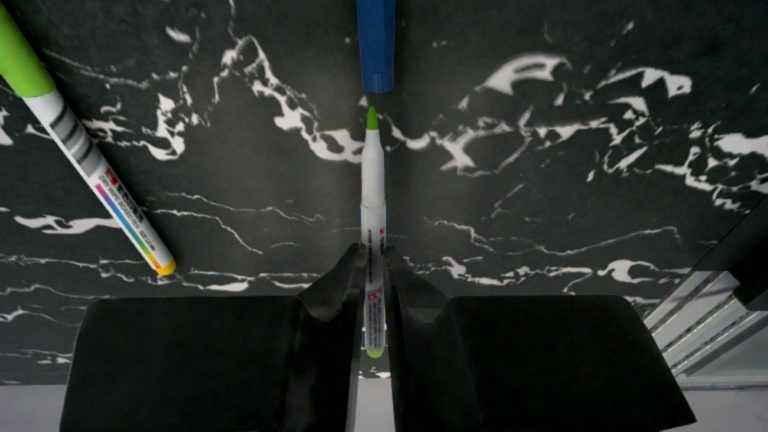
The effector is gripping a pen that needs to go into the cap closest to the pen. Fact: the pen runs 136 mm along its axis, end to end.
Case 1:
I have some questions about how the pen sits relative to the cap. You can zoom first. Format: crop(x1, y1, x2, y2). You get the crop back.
crop(290, 50, 430, 190)
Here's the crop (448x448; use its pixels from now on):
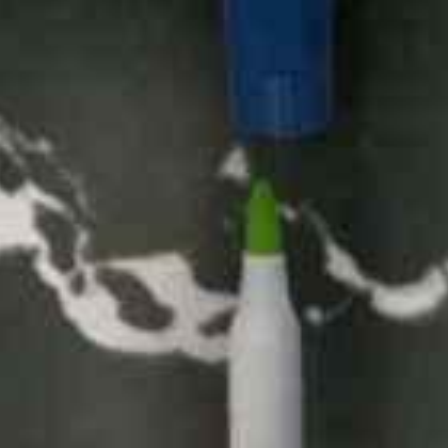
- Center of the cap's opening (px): [280, 117]
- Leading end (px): [262, 178]
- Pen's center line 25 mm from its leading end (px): [265, 398]
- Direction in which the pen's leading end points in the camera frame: [0.01, -0.82, -0.58]
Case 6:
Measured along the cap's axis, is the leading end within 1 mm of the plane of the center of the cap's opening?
Yes
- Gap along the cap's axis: 1 mm
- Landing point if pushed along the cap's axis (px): [262, 171]
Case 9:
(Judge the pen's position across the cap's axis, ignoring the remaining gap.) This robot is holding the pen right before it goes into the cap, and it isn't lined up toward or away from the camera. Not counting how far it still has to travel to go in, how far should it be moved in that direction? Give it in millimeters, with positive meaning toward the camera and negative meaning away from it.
-14 mm
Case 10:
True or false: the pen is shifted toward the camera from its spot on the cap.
True
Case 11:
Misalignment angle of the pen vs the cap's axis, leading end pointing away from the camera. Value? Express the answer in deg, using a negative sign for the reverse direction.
8
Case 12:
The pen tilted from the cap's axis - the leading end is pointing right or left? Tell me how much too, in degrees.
Right, 1 degree
